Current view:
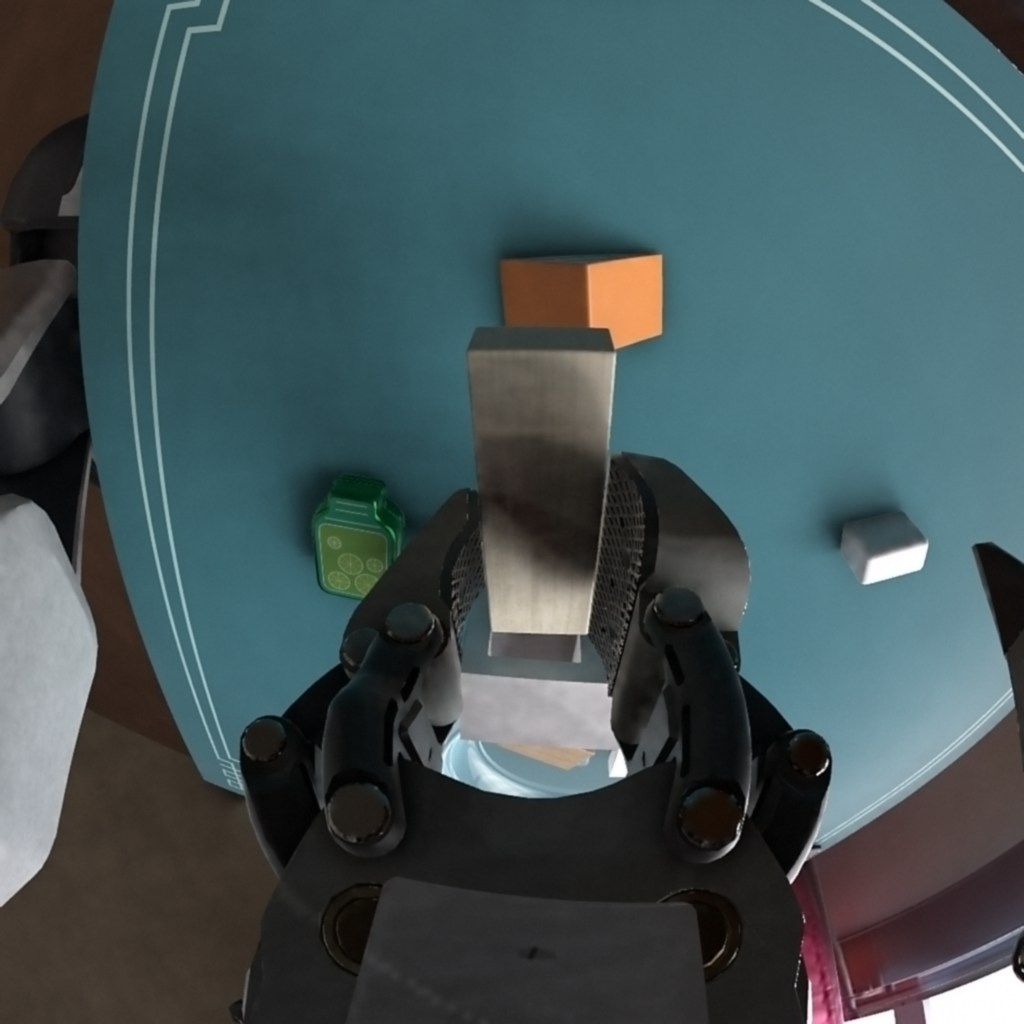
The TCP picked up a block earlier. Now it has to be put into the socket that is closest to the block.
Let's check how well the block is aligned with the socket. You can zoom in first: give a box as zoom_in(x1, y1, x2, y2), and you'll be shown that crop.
zoom_in(170, 210, 710, 750)
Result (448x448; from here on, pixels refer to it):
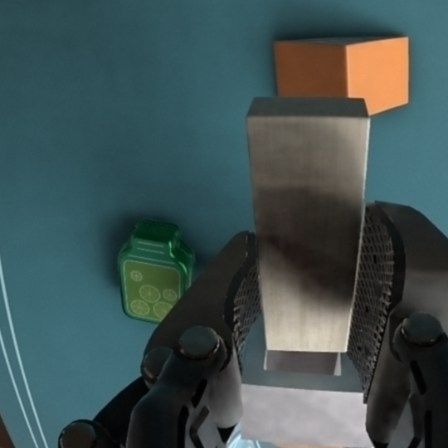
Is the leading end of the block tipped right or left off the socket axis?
Right
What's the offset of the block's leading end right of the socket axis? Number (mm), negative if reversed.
0.3
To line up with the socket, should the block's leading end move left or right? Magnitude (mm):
Left, 0.3 mm
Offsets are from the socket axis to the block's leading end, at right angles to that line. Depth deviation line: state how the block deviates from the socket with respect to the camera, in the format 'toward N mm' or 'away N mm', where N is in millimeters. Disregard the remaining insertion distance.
toward 1.7 mm
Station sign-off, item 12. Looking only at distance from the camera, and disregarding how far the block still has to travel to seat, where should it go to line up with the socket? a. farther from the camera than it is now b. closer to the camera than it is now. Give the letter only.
a
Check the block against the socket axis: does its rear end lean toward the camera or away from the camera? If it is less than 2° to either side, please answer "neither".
Toward
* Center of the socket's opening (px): [303, 358]
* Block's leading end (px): [306, 336]
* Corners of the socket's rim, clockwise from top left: [267, 341], [339, 347], [341, 375], [263, 369]
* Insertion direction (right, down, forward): [-0.06, 0.82, 0.56]
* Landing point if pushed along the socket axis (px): [303, 361]
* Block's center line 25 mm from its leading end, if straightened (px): [313, 285]
